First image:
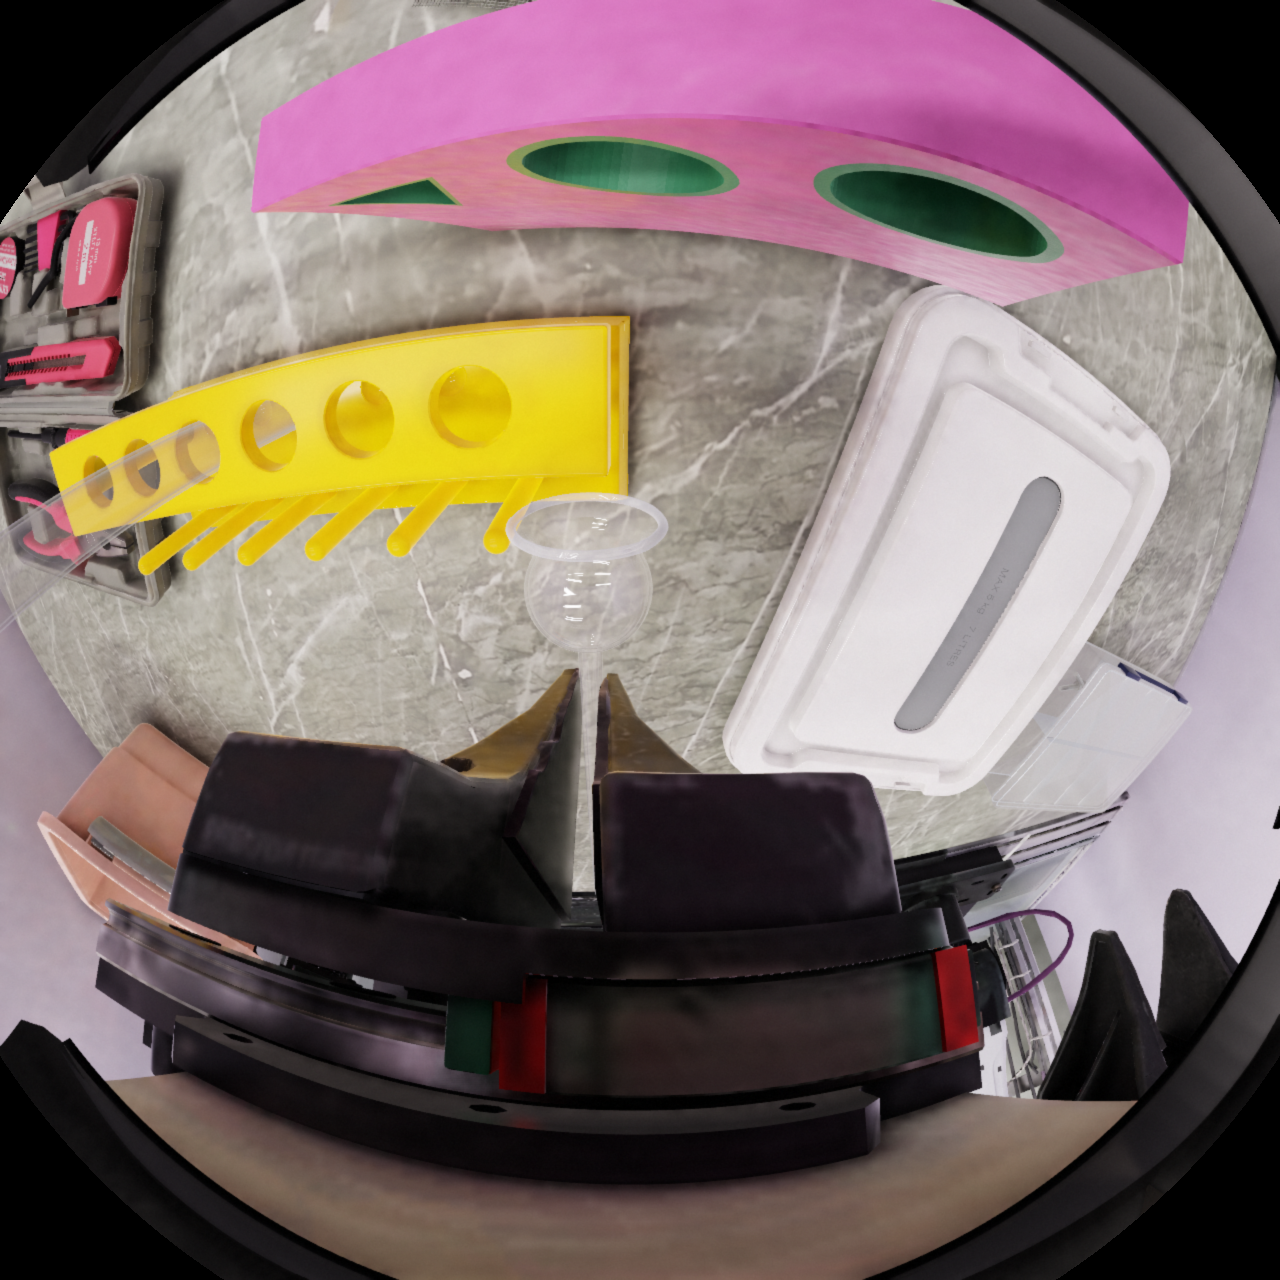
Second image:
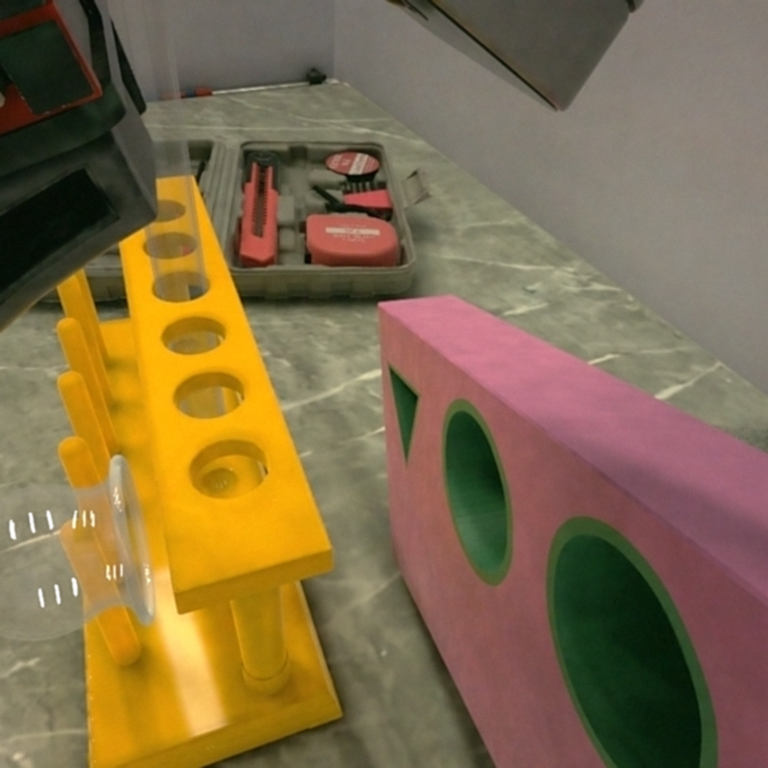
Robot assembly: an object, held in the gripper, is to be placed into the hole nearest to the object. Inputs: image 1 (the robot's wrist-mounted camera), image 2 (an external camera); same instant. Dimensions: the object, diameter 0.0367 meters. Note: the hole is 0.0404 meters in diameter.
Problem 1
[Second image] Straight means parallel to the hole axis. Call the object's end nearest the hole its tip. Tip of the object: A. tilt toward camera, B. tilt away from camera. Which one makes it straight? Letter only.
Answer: A
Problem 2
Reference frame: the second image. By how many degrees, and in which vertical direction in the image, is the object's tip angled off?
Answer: 4.1° up
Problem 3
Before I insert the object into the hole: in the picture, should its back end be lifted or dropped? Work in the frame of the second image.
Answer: Lifted
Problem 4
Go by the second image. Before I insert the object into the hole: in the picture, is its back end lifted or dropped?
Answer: Dropped
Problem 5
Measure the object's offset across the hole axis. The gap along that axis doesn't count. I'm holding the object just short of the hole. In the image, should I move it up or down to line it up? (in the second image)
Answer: down
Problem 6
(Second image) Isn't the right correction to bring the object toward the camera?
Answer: No
